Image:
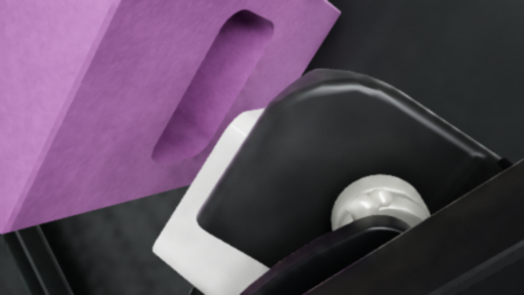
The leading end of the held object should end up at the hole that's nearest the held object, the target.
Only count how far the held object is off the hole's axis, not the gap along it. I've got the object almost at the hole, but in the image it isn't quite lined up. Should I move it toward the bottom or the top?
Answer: top
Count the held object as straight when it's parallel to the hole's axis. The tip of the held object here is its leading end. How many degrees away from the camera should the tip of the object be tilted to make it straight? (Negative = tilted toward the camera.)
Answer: 6°
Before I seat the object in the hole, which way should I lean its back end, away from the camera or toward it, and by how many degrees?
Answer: Toward the camera, by 6 degrees.
